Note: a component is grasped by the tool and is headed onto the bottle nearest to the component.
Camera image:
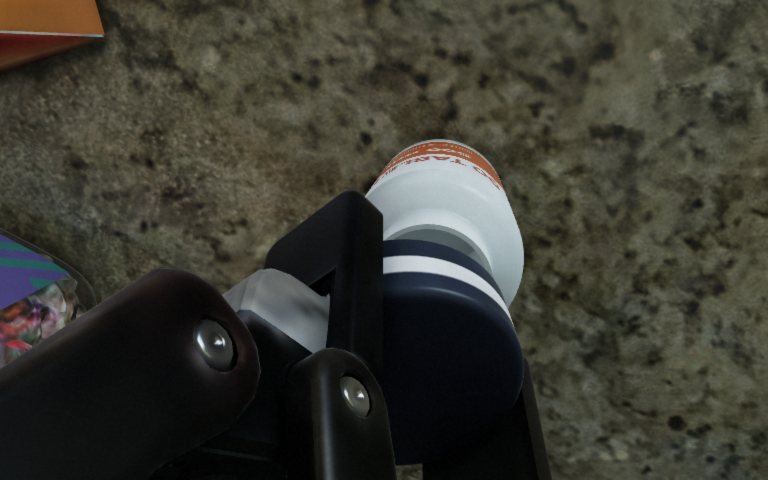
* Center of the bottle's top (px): [428, 287]
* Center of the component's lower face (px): [397, 330]
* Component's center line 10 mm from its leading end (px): [402, 369]
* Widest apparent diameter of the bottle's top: 130 px
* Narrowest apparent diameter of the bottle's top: 121 px
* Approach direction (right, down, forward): [0.10, -0.25, 0.96]
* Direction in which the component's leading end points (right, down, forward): [-0.07, -0.53, 0.84]
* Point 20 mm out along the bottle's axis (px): [424, 317]
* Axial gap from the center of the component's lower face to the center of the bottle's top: 42 mm
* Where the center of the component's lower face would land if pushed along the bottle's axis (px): [412, 263]
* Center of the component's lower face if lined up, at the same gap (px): [419, 361]
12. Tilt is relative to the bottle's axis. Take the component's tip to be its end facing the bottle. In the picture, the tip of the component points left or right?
left
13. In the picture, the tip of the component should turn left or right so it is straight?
right
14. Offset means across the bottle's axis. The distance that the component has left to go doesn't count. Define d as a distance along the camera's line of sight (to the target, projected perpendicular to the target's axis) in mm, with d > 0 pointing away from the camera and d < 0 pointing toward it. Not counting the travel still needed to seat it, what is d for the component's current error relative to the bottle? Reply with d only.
-5
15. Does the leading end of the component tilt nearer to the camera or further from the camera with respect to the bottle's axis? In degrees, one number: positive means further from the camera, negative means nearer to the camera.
-16
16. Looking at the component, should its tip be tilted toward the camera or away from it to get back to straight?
away
